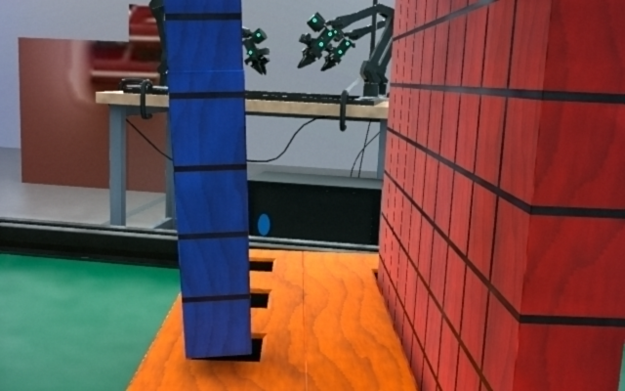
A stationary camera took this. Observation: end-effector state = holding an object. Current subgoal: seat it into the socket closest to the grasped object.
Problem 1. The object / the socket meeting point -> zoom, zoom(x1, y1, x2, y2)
zoom(30, 1, 420, 391)
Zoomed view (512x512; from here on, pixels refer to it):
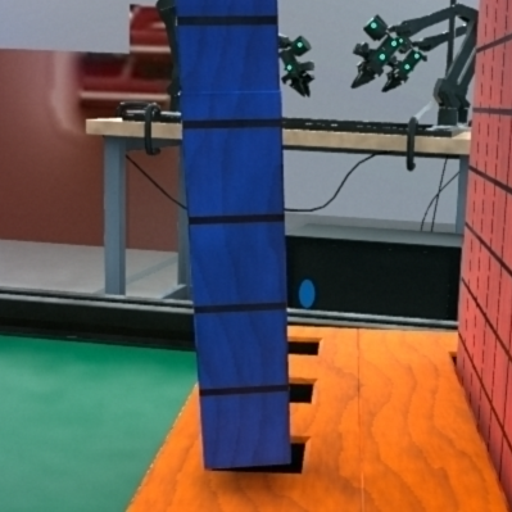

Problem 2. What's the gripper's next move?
Tilt the object's back end 3.3° to the right and 10.2° further from the camera, pivoting on its bottom. Roll it 7.0° clockwise, as seen from its back end. Move the object 0.23 cm to the right and 0.86 cm further from the camera. Then guide it straight in.

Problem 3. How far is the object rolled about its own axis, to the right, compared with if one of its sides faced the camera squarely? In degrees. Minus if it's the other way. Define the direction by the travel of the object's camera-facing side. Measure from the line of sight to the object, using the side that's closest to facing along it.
-0.9
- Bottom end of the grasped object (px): [247, 444]
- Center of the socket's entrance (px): [260, 452]
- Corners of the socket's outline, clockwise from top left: [221, 434], [308, 437], [303, 472], [207, 469]
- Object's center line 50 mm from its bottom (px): [234, 153]
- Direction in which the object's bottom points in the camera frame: [-0.01, 0.94, 0.34]
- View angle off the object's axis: 58.2°
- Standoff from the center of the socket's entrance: 0.50 cm
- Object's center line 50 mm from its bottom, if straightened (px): [254, 145]
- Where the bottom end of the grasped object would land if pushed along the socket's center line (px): [246, 472]
